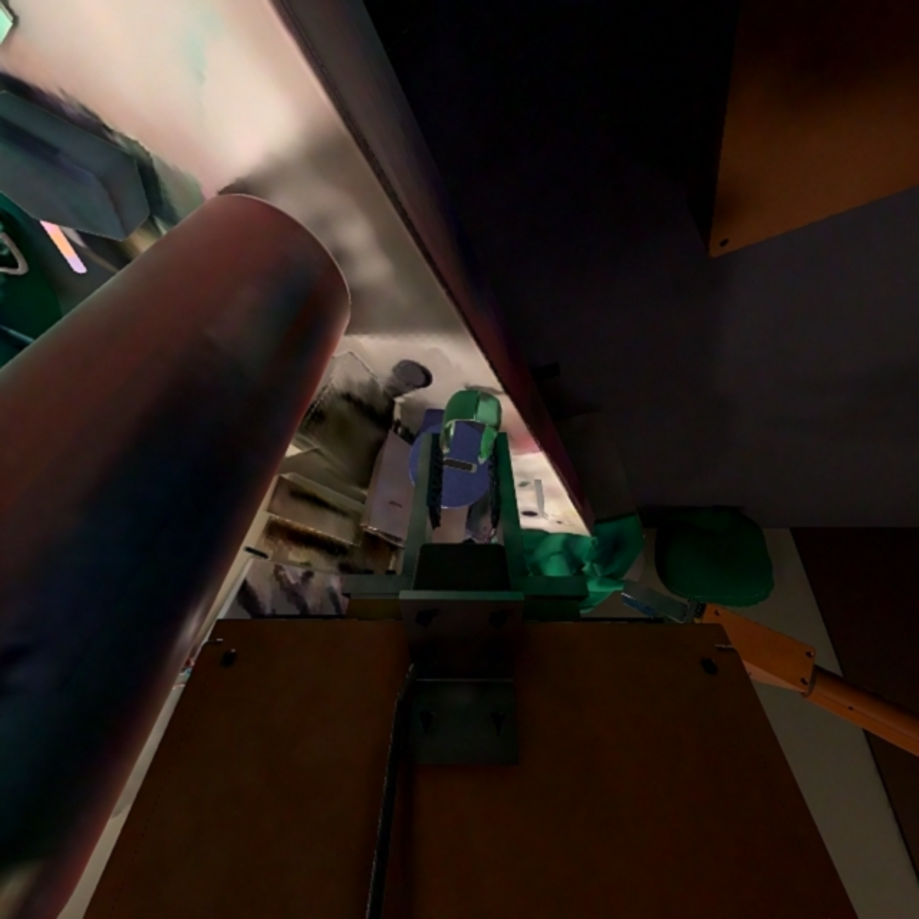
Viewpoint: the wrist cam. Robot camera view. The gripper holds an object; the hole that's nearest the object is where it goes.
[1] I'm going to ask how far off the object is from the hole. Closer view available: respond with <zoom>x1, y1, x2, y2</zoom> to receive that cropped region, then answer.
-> <zoom>380, 380, 530, 530</zoom>
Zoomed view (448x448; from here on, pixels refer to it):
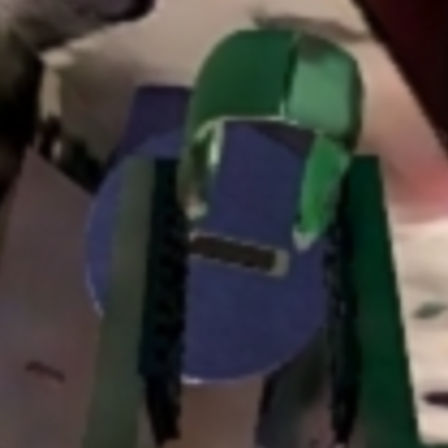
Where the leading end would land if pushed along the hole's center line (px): (235, 252)
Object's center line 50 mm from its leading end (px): (254, 201)
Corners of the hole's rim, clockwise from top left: (162, 225), (276, 251), (272, 272), (157, 246)
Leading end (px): (245, 242)
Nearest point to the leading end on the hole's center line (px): (225, 237)
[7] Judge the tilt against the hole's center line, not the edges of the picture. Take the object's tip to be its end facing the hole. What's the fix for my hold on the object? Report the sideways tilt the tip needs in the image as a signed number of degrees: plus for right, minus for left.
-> -6°
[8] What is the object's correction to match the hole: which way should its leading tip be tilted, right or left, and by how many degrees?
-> Left, 6 degrees
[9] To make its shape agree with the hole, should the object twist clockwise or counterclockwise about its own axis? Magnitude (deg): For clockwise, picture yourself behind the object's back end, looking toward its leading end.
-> Clockwise, 3°
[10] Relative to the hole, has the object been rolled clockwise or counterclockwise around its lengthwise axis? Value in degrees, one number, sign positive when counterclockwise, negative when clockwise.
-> 3
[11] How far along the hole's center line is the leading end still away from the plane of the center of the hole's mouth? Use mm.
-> Unclear when looking along the axis: about 12 to 34 mm. A look from the side would settle it.
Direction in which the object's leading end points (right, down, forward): [-0.02, 0.14, 0.99]
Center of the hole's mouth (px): (217, 248)
